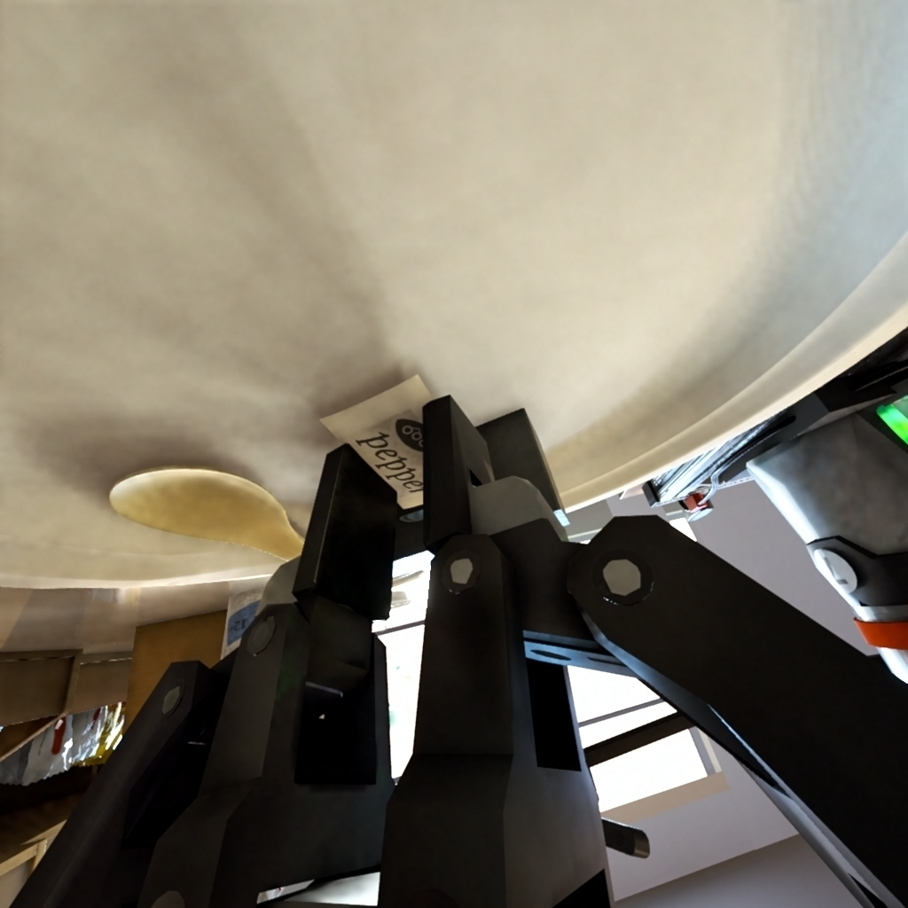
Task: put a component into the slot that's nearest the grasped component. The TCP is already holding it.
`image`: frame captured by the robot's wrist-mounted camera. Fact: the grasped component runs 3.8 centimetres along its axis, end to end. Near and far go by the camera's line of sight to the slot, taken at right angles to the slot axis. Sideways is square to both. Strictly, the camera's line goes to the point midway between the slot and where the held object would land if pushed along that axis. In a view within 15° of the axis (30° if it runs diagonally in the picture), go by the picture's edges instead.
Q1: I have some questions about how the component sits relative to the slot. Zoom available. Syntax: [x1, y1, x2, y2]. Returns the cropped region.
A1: [320, 370, 570, 620]
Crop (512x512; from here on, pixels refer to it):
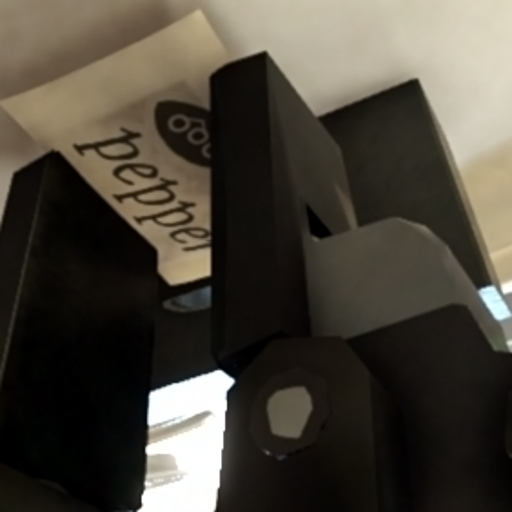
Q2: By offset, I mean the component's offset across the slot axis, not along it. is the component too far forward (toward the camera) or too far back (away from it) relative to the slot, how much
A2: too far forward, 3 mm
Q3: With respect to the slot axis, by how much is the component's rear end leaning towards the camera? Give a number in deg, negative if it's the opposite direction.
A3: -17
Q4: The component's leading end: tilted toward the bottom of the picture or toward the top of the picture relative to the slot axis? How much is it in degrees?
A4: 17 degrees down
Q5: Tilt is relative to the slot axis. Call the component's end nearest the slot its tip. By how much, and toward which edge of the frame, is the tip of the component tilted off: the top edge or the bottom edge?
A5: 17° toward the bottom edge
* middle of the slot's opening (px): x=249, y=282
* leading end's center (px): x=251, y=259
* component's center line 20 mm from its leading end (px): x=178, y=167
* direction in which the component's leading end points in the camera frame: [0.44, 0.64, 0.63]
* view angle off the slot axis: 26 degrees
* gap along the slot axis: 8 mm
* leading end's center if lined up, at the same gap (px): x=226, y=272
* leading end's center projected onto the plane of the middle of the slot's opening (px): x=272, y=270
